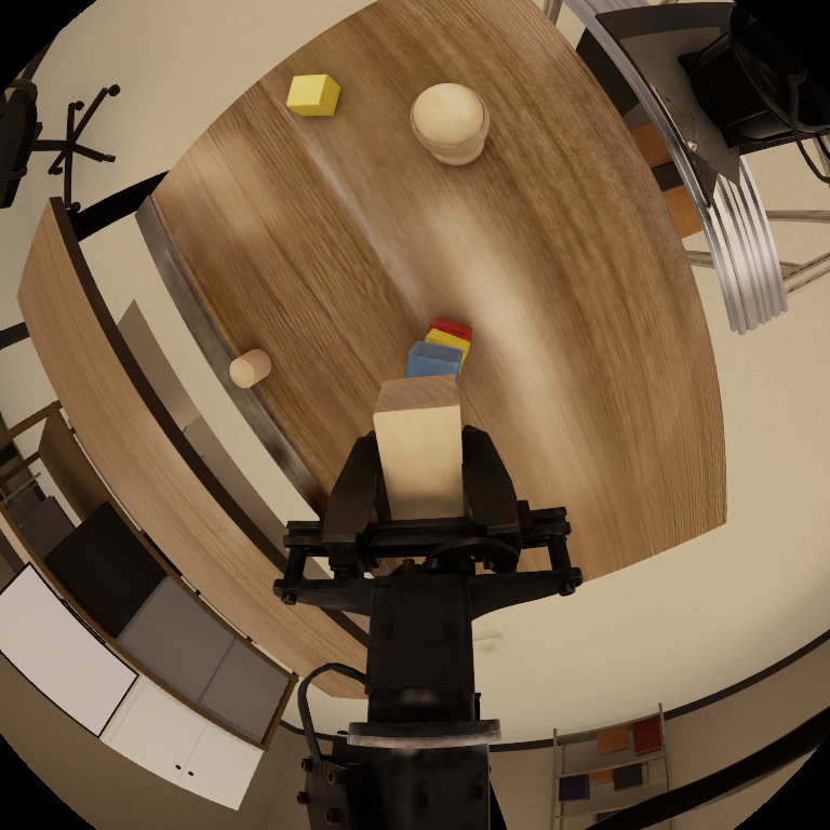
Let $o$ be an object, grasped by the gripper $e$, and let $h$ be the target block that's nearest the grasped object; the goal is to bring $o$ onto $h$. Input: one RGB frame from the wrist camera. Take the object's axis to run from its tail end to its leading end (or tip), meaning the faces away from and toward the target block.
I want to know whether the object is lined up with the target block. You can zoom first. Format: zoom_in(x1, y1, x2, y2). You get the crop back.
zoom_in(270, 270, 530, 530)
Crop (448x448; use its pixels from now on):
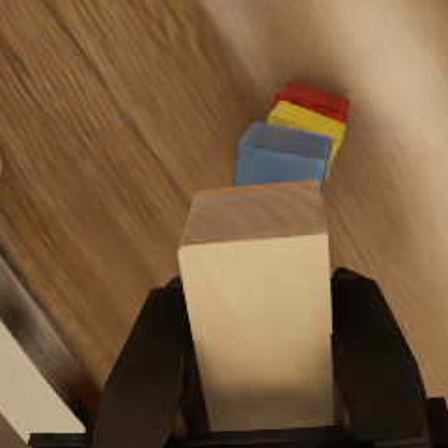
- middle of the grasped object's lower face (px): (267, 295)
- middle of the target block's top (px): (269, 233)
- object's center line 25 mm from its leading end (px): (264, 354)
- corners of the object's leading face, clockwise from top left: (193, 189), (319, 179), (329, 384), (224, 390)
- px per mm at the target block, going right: 2.9
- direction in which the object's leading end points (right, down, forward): [0.05, -0.45, 0.89]
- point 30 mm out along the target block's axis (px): (253, 274)
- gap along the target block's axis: 57.5 mm
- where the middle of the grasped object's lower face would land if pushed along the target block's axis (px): (294, 211)
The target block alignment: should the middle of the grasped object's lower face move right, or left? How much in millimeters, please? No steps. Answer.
left, 5.5 mm
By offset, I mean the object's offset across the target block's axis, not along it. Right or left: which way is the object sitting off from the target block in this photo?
right
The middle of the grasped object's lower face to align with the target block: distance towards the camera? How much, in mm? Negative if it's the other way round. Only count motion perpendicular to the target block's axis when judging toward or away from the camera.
-11.1
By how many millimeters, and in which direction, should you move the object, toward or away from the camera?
11.1 mm away from the camera
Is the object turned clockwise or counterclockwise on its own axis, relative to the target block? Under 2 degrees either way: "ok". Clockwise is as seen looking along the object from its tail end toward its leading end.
counterclockwise
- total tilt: 8 degrees
